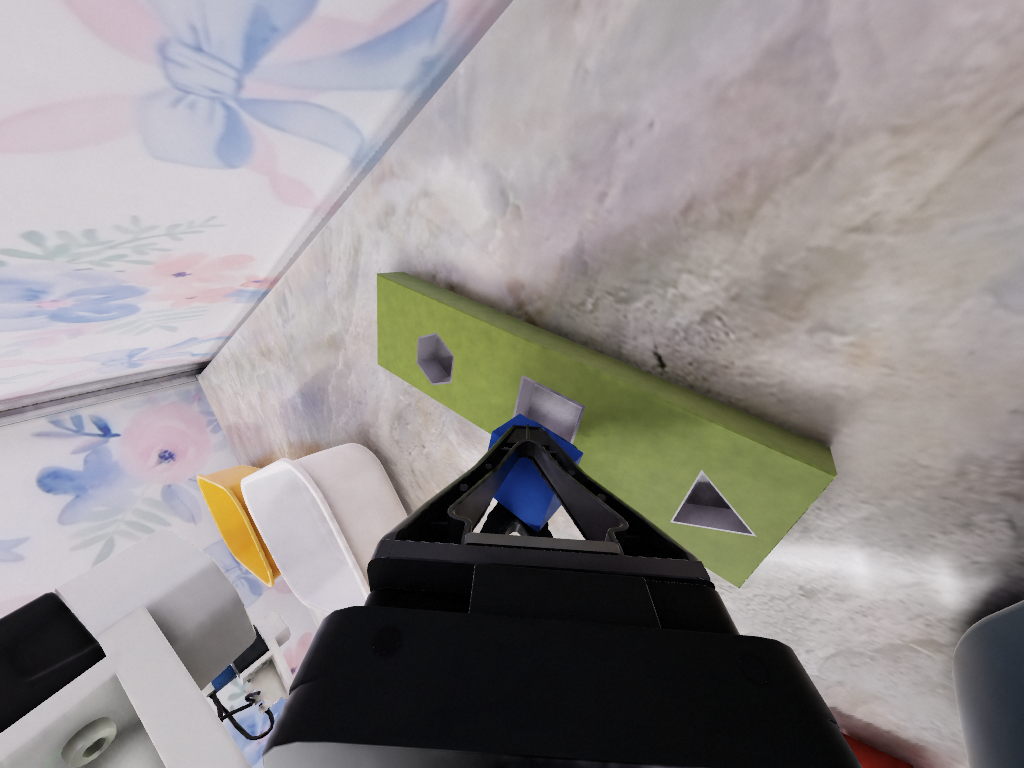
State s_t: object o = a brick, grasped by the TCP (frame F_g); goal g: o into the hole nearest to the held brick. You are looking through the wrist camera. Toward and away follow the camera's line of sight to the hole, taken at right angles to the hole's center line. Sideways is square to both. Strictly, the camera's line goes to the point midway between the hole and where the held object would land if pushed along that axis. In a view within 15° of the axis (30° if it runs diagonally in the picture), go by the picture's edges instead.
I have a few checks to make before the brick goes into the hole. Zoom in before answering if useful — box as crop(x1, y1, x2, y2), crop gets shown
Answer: crop(500, 350, 700, 550)
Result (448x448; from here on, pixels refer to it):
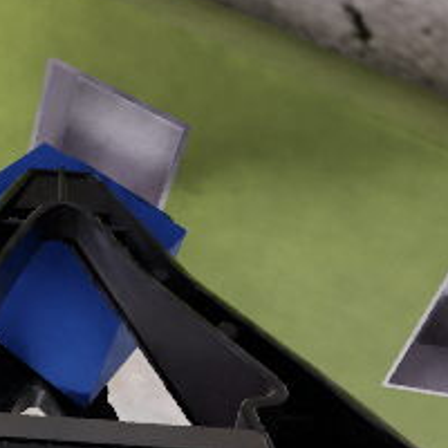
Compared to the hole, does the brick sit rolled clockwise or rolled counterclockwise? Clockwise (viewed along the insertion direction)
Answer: Clockwise
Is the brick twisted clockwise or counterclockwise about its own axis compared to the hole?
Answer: Clockwise
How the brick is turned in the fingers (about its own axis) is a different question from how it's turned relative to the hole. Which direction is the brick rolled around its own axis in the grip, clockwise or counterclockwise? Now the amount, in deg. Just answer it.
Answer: Clockwise, 8 degrees
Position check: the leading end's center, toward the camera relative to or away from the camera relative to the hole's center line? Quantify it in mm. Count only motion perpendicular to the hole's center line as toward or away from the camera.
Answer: Toward, 2.7 mm
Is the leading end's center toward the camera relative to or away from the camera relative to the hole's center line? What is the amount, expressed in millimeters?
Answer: Toward, 2.7 mm
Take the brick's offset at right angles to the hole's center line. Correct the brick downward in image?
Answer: No
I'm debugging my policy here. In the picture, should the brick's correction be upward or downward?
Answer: Upward
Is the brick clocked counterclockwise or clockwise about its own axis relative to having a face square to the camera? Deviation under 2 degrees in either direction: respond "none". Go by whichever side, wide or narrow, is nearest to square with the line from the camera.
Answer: Counterclockwise
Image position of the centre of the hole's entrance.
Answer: (98, 156)
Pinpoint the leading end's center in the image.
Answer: (103, 234)
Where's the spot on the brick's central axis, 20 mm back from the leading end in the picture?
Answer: (46, 286)
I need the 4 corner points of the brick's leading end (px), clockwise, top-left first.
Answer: (65, 149), (181, 221), (140, 319), (36, 246)
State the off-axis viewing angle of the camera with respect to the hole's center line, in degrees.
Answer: 39 degrees
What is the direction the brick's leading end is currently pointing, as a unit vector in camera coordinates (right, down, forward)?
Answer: [0.59, -0.31, 0.75]
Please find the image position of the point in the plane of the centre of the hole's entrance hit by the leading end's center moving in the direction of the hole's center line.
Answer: (144, 197)
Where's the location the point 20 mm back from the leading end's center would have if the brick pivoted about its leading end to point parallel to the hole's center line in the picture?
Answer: (47, 285)
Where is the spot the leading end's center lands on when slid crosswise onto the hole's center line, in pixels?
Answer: (54, 189)
